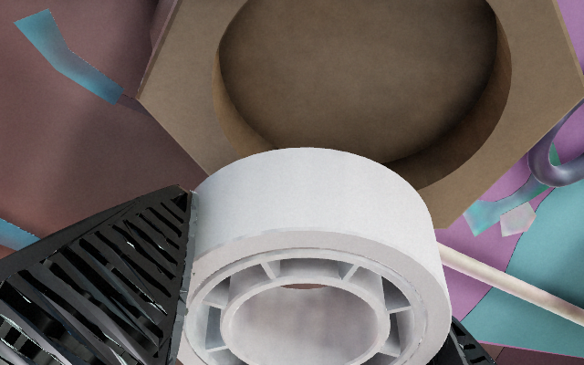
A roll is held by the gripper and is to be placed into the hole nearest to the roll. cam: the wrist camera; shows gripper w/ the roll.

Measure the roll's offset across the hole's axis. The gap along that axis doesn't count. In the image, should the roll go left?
No
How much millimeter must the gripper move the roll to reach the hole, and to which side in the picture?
11.8 mm to the right
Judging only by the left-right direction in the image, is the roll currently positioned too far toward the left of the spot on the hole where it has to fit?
Yes
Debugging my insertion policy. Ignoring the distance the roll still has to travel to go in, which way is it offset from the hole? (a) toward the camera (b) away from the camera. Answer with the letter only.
b
